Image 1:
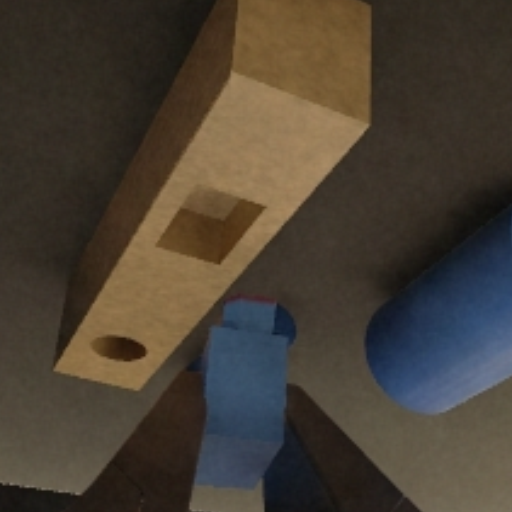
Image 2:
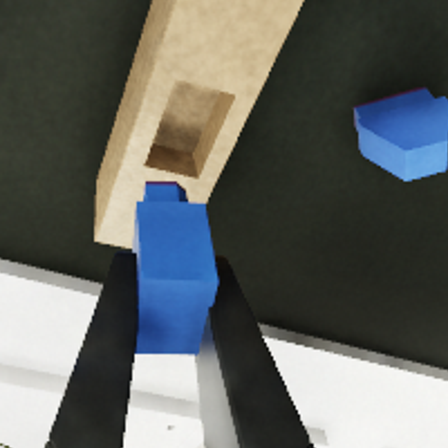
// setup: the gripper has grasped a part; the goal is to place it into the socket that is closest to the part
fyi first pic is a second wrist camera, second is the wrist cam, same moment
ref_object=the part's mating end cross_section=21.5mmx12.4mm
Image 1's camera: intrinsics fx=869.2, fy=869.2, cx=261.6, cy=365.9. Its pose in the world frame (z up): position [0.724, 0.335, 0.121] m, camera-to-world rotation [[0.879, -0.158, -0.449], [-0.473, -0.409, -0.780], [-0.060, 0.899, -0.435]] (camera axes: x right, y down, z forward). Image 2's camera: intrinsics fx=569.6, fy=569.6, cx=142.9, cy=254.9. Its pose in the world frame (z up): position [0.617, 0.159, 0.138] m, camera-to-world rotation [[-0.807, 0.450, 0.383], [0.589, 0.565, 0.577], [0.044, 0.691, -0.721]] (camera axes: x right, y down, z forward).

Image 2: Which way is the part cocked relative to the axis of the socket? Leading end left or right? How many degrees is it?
Right, 1°
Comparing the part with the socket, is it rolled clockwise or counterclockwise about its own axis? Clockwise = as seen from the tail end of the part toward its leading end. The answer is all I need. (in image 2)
Counterclockwise
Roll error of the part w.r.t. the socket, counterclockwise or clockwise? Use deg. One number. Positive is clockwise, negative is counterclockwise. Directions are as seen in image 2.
-13
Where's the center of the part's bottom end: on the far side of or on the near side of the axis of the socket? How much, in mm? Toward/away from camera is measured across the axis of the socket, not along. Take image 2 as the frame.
Far side, 4 mm
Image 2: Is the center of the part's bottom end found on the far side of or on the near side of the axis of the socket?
Far side
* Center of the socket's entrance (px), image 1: (208, 227)
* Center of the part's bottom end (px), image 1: (241, 320)
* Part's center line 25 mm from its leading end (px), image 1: (231, 454)
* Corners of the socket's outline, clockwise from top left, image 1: (196, 182), (267, 206), (219, 265), (154, 246)
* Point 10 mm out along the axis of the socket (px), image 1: (203, 272)
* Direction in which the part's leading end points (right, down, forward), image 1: [0.05, -0.87, 0.48]
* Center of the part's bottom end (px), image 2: (161, 213)
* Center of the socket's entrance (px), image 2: (187, 132)
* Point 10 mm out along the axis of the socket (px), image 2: (192, 157)
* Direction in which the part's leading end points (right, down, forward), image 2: [-0.04, -0.73, 0.68]
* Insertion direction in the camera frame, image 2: [-0.04, -0.69, 0.72]
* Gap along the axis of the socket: 22 mm
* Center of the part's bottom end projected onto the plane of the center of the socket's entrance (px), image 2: (155, 152)
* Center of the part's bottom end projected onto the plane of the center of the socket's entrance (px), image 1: (249, 216)
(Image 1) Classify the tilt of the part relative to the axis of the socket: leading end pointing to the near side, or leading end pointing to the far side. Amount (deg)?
Far side, 3°
